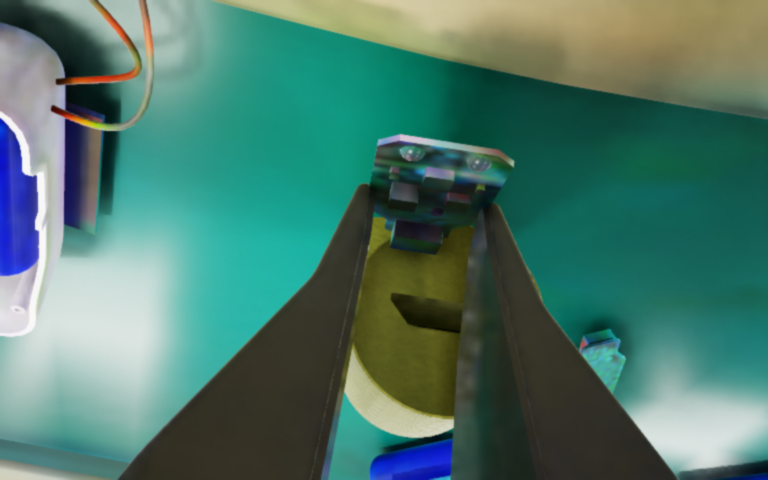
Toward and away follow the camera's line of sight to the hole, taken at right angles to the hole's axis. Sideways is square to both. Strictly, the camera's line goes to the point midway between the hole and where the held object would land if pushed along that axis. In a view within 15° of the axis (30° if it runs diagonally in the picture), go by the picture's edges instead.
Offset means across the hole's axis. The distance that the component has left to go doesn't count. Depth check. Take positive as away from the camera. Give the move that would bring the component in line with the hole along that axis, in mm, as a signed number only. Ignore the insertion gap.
-9.1

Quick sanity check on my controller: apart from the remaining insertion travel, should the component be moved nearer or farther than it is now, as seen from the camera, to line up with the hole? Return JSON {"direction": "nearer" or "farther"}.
{"direction": "nearer"}

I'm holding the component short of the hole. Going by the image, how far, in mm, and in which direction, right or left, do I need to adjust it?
12.6 mm, right

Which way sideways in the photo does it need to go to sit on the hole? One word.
right

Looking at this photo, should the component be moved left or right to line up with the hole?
It should be moved right.
